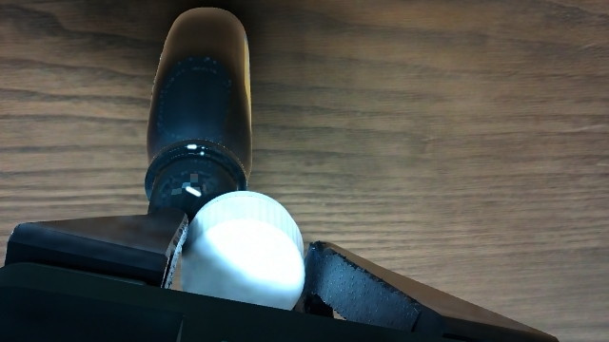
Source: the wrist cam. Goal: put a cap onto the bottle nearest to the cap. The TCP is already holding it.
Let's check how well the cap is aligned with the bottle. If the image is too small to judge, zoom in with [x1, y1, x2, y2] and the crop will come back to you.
[100, 42, 400, 342]
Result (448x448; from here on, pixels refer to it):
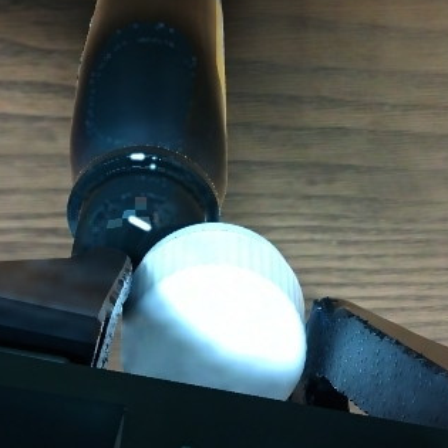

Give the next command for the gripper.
Tilt the cap's back end 14.1 degrees away from the camera, pivoting on its leading end. Move the cap 14 mm left and 1 mm toward the camera. Then guide it straight on.
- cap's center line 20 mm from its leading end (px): (214, 351)
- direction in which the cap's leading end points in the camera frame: [-0.09, -0.32, 0.94]
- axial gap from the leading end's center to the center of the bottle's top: 8 mm
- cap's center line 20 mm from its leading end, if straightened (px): (213, 377)
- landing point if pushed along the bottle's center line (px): (214, 271)
